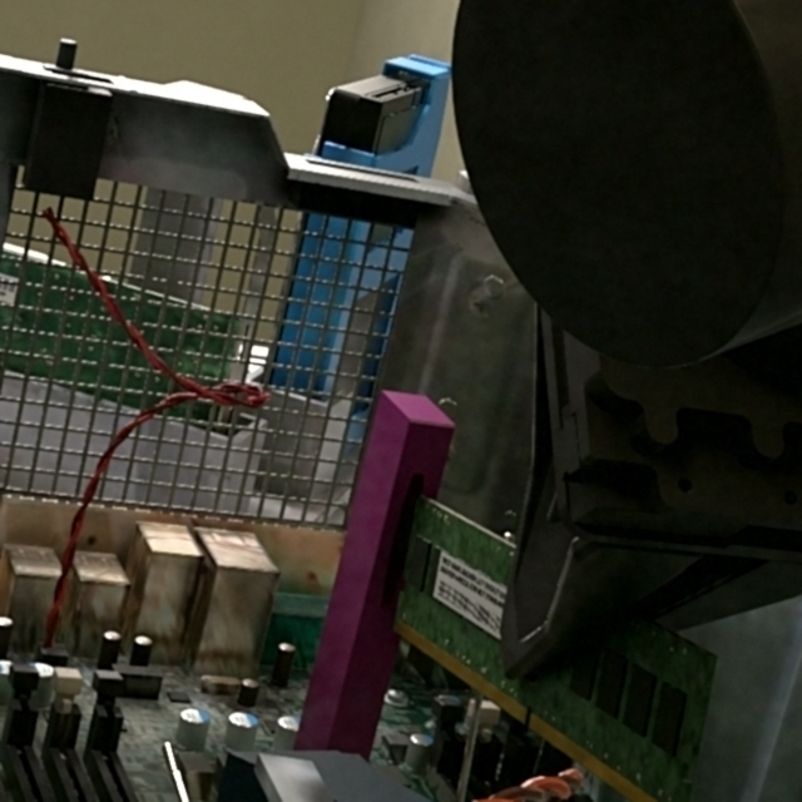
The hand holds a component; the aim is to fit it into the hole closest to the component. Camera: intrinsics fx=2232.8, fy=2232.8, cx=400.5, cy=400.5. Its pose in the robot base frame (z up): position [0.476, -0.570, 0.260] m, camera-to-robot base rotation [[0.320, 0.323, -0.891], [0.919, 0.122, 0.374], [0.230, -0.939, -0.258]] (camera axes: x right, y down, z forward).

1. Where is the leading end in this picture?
(408, 562)
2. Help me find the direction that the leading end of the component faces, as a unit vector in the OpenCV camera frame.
[-0.36, -0.16, 0.92]
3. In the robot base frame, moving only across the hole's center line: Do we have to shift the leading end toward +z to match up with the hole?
yes
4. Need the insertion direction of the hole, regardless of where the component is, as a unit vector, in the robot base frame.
[-1.00, 0.00, 0.00]
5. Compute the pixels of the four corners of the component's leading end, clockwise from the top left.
(417, 494), (423, 495), (398, 630), (393, 630)
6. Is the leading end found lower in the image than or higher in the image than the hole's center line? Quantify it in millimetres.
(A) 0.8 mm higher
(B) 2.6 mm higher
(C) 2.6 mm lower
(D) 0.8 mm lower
C
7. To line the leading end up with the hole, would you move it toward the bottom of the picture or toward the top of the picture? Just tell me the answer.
up
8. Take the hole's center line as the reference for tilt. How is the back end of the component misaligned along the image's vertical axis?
Tilted up
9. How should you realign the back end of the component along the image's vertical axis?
Tilt it down
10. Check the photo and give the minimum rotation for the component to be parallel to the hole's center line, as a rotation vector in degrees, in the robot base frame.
[0, 10, -1]
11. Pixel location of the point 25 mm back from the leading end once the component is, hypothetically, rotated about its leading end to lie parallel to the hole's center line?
(445, 608)
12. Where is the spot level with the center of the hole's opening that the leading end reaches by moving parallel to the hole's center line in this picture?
(399, 552)
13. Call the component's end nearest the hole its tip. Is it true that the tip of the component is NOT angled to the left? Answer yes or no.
no
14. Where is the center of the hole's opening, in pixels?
(402, 541)
